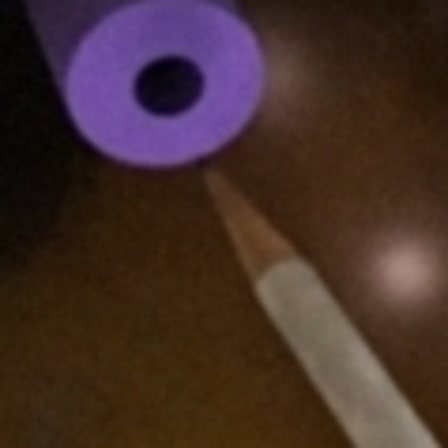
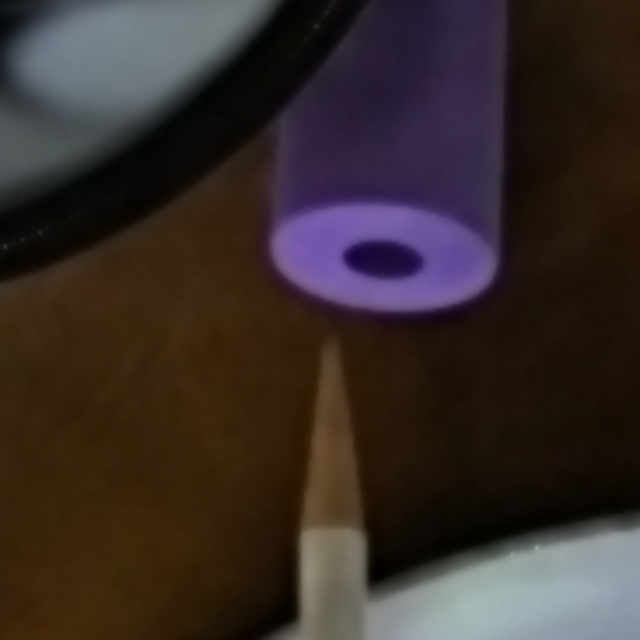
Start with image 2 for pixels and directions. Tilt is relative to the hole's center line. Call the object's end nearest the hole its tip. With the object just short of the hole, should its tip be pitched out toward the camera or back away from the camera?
Back away from the camera

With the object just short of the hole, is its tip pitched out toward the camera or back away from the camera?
Out toward the camera

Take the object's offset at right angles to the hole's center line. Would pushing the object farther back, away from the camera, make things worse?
Yes

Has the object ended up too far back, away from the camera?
Yes

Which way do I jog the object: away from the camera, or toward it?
toward

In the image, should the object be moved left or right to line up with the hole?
Right

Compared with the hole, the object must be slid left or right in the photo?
Right

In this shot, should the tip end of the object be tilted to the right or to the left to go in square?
It should be tilted to the right.

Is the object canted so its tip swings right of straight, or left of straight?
Left

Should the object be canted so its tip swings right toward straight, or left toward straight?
Right
